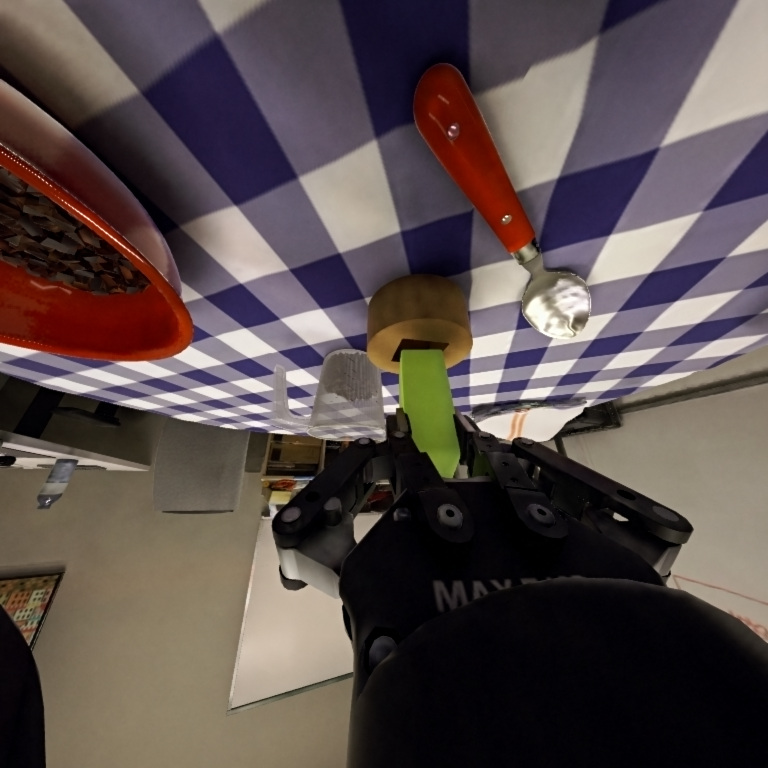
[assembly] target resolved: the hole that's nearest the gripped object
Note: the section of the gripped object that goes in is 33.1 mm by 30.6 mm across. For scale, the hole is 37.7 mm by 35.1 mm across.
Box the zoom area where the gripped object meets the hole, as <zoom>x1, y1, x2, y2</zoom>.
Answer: <zoom>300, 280, 530, 510</zoom>
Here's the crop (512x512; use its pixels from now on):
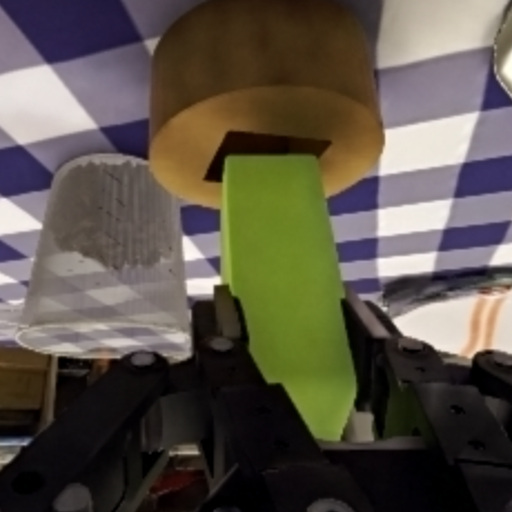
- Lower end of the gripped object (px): (265, 179)
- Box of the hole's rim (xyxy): [202, 128, 333, 189]
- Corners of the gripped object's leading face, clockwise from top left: (226, 151), (314, 152), (299, 204), (221, 204)
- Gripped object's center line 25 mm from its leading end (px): (272, 235)
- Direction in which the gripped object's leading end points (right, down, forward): [0.00, -0.82, 0.58]
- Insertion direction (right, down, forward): [-0.01, -0.91, 0.40]
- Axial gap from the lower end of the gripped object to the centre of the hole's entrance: 3 mm
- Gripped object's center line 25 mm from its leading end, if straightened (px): (270, 242)
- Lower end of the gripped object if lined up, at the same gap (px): (264, 170)
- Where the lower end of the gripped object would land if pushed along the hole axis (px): (264, 172)
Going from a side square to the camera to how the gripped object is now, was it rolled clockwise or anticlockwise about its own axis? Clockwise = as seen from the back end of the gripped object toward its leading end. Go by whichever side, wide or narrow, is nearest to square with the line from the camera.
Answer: Clockwise
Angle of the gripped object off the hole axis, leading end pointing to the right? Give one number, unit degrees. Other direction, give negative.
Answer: -1.8
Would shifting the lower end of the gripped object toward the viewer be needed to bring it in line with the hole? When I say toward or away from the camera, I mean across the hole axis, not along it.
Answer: Yes
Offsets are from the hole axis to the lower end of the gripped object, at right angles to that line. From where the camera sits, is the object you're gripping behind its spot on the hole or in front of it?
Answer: Behind
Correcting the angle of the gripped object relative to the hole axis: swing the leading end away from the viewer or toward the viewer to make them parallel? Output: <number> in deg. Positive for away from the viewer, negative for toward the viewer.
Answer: -11.2
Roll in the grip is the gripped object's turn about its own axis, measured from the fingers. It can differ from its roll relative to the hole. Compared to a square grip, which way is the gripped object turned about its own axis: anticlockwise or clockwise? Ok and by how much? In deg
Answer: 0.9 deg anticlockwise
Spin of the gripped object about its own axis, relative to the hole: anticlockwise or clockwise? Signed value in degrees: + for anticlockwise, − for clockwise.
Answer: 10.9
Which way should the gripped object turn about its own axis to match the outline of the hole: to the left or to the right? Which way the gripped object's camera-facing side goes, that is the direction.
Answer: Right
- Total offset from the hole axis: 7 mm
